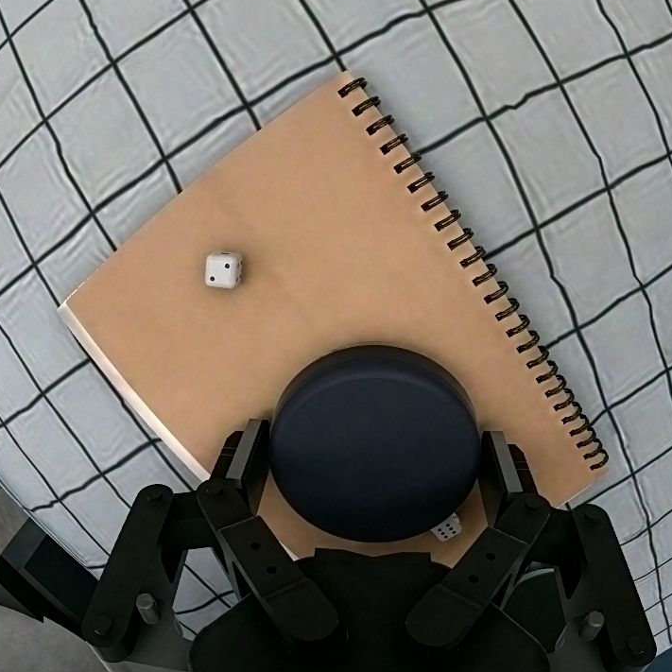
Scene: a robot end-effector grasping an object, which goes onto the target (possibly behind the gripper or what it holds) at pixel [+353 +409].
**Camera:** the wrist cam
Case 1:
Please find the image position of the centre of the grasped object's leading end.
[374, 443]
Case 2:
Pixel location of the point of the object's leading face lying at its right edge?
[478, 437]
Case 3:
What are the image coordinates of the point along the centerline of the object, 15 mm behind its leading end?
[374, 464]
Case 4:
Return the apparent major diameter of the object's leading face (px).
207 px
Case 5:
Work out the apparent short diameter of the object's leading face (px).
178 px
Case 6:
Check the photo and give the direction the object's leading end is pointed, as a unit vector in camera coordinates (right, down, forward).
[-0.03, -0.27, 0.96]
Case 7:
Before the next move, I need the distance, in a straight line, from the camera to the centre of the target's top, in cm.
18.9 cm
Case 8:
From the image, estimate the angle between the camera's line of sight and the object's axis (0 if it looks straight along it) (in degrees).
31°
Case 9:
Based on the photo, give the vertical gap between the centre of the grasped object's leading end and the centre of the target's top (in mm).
7.3 mm
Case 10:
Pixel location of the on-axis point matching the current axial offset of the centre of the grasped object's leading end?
[353, 417]
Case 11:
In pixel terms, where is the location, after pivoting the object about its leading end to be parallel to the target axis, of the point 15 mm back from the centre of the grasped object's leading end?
[377, 464]
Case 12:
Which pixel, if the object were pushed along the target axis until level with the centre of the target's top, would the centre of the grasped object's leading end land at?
[373, 434]
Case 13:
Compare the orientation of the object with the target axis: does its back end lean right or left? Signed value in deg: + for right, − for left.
-4
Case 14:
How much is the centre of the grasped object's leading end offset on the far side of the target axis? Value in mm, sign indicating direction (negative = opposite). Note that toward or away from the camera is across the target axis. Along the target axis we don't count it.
11.9
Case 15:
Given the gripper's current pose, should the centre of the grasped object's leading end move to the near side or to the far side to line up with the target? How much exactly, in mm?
near side, 11.9 mm
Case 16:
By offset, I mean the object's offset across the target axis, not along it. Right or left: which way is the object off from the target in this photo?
It's off to the right.
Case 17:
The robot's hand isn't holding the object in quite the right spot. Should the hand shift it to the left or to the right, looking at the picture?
It should shift it to the left.
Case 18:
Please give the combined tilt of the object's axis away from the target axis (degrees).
4°
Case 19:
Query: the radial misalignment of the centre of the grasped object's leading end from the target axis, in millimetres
14.0 mm
